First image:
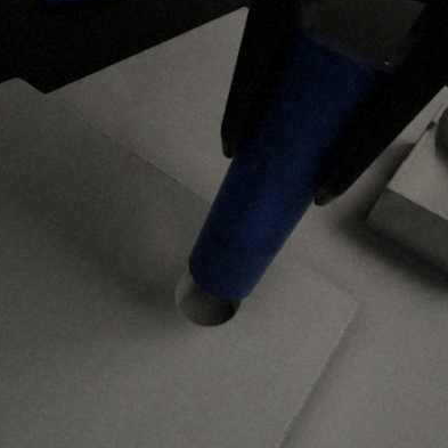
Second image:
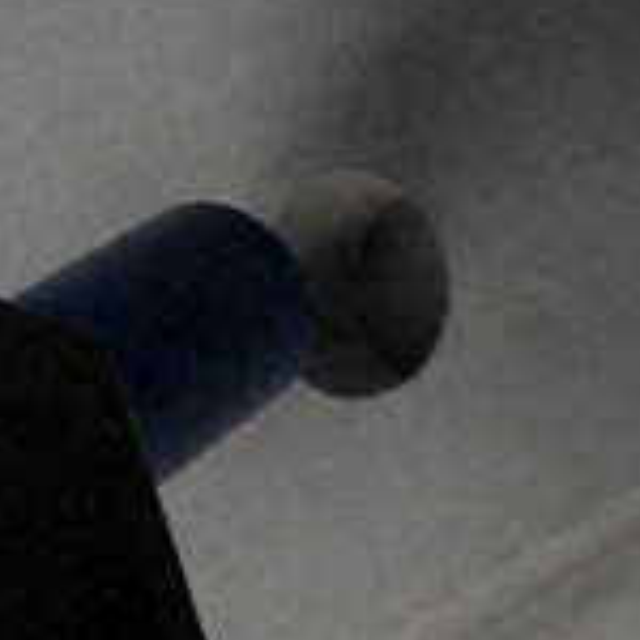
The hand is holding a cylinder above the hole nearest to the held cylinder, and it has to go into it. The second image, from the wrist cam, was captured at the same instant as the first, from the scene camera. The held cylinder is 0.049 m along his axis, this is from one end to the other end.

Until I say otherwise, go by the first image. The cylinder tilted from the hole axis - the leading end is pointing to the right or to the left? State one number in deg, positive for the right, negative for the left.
-13
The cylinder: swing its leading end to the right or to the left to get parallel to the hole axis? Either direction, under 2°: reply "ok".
right
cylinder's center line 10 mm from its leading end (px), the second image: [146, 351]
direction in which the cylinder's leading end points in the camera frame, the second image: [0.51, -0.28, 0.81]
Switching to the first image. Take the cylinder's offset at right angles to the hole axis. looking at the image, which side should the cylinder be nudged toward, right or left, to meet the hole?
left
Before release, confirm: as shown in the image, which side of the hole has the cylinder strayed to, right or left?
Right
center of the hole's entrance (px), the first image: [208, 293]
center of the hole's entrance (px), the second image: [349, 285]
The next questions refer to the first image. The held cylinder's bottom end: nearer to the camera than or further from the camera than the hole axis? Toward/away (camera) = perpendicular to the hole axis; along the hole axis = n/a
nearer
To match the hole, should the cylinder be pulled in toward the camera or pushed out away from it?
Pushed out
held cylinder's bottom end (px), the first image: [221, 271]
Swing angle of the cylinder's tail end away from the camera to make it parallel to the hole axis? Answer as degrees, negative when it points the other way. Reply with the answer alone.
-13
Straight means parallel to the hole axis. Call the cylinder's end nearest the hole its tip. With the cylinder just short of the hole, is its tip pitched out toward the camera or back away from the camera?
Out toward the camera
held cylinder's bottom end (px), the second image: [217, 305]
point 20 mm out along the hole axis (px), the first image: [215, 249]
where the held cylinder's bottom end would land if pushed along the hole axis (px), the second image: [325, 301]
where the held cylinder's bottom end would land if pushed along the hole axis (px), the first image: [216, 299]
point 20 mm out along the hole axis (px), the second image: [192, 289]
